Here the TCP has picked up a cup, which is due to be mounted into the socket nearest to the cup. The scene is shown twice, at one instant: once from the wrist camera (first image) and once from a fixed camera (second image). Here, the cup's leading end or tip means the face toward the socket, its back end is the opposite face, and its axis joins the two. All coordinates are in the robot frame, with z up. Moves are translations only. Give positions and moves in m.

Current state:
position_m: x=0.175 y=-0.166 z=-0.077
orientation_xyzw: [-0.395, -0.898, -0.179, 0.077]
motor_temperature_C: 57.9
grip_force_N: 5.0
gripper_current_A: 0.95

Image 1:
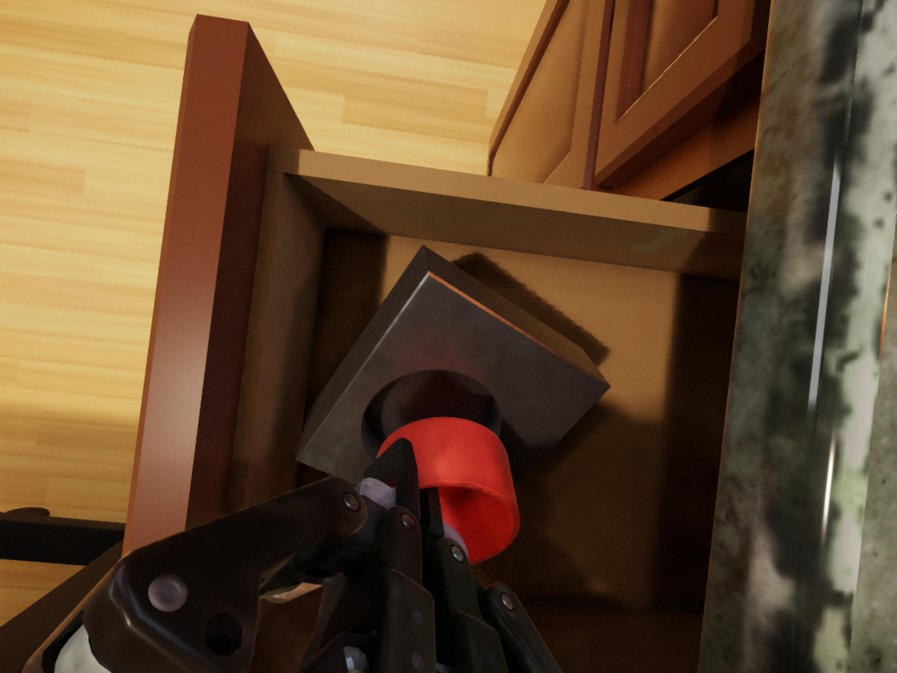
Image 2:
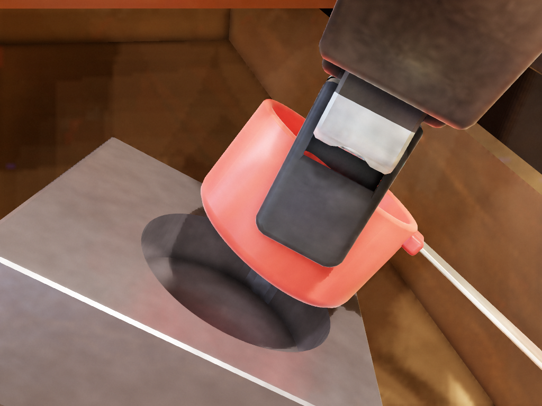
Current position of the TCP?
x=0.175 y=-0.166 z=-0.077
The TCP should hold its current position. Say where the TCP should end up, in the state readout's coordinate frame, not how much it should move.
x=0.175 y=-0.166 z=-0.077
